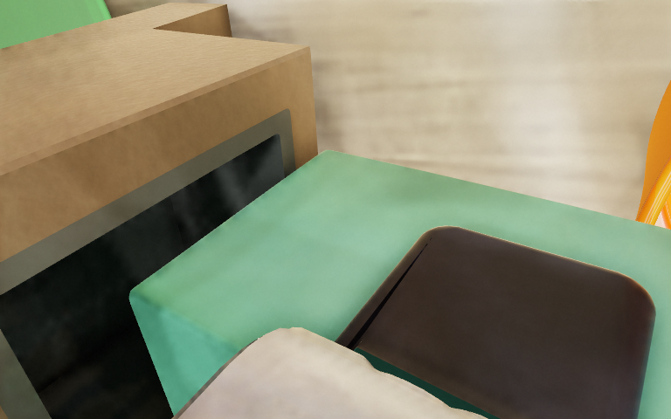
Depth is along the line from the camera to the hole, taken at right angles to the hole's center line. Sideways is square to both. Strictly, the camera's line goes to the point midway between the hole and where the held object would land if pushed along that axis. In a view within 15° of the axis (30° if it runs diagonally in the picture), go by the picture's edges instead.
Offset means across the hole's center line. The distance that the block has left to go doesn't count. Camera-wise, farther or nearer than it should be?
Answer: Farther
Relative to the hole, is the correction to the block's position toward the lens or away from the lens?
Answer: Toward the lens
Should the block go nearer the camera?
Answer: Yes
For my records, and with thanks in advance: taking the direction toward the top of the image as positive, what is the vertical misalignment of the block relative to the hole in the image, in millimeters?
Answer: +5.9 mm
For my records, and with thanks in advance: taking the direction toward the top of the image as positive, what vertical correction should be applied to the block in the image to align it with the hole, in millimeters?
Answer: -5.9 mm
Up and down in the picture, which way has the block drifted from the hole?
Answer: Up
